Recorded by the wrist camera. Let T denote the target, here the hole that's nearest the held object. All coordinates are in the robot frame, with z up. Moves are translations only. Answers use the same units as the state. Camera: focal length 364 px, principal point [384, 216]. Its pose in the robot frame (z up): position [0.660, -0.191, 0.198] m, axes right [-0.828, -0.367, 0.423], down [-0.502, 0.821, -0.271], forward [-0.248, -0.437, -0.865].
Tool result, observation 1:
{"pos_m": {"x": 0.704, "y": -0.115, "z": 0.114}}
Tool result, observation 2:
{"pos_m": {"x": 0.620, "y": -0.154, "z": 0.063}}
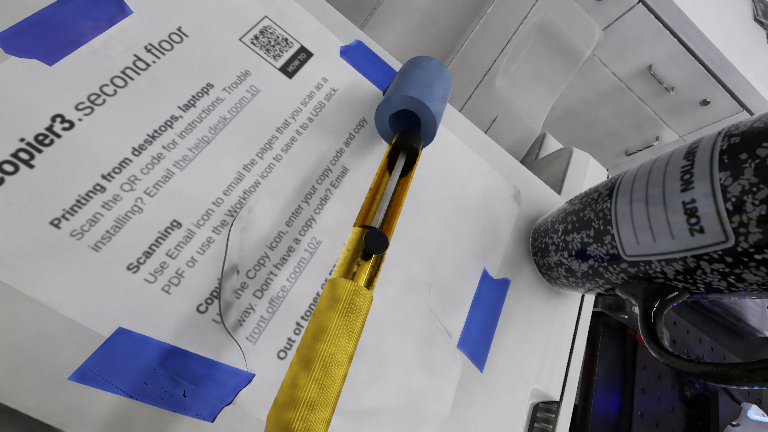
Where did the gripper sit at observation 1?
{"x": 0.704, "y": -0.115, "z": 0.114}

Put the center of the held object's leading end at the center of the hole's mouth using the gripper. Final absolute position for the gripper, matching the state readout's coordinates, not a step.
{"x": 0.626, "y": -0.160, "z": 0.064}

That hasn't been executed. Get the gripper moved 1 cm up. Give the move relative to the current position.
{"x": 0.000, "y": 0.000, "z": 0.010}
